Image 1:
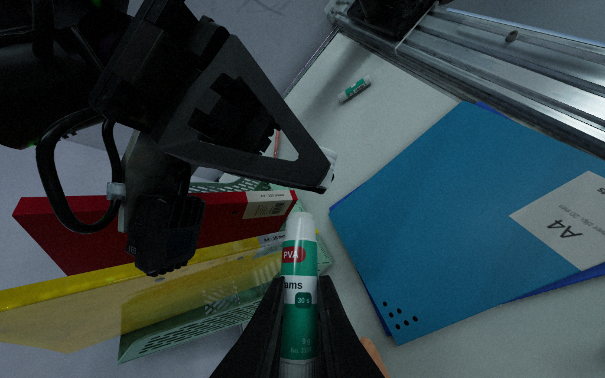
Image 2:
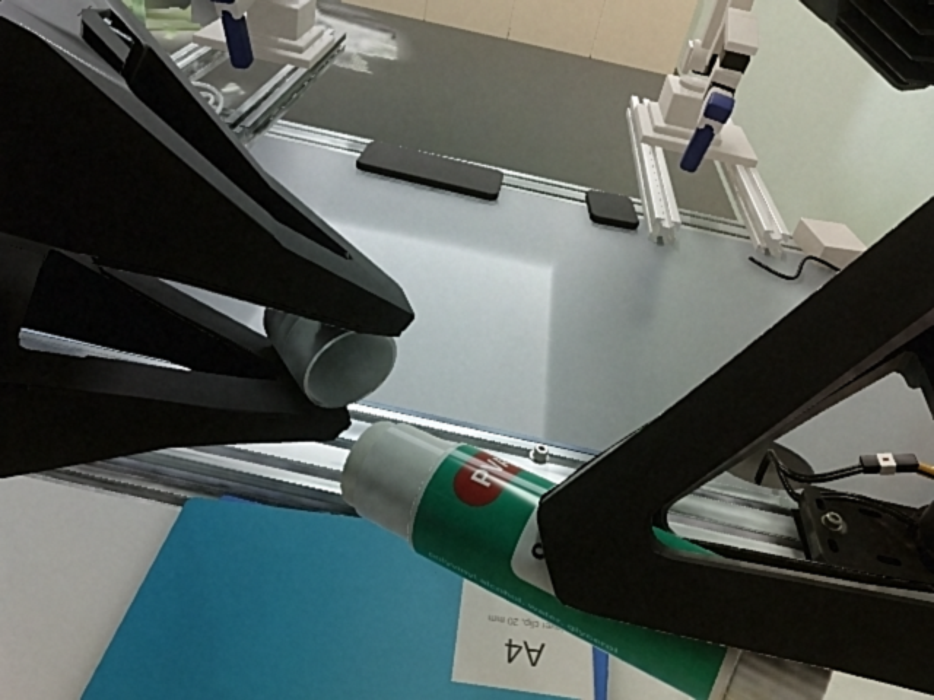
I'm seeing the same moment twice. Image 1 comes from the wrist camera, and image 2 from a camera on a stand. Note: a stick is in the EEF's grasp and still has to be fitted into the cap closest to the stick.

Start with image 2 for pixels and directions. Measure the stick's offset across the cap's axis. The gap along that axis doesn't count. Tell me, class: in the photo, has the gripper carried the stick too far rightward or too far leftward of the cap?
It has carried it too far leftward.

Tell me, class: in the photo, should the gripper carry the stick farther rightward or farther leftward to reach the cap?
It should carry it farther rightward.

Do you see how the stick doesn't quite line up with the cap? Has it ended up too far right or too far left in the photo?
It's ended up too far left.

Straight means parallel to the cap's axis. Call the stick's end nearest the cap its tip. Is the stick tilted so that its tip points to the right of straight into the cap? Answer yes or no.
no
